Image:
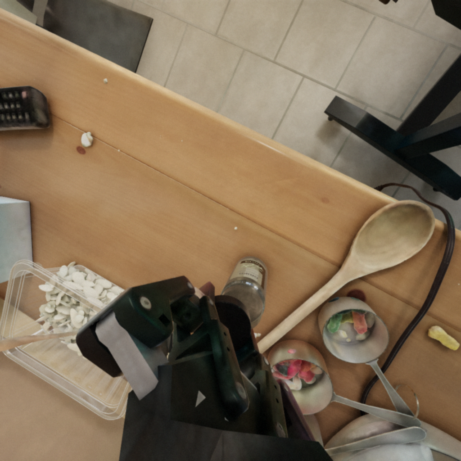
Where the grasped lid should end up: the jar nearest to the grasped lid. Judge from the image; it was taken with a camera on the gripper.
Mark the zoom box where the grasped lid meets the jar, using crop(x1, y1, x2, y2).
crop(180, 250, 310, 380)
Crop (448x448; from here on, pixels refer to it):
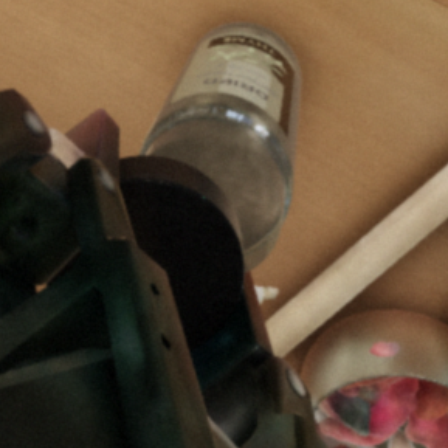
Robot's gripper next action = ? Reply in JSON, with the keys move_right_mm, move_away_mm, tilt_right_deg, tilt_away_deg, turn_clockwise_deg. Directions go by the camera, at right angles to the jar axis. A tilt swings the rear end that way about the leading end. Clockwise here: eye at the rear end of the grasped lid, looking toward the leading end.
{"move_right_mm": 10.0, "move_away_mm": -9.9, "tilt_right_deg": -11, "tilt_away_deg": 4, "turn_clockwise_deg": 0}
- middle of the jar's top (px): (204, 209)
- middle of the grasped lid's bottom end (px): (146, 243)
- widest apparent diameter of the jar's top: 157 px
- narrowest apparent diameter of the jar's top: 137 px
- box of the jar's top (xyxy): [129, 137, 282, 279]
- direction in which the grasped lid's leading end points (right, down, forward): [0.00, -0.16, 0.99]
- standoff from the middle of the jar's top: 5.8 mm
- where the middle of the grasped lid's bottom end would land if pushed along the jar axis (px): (152, 229)
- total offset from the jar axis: 14.1 mm
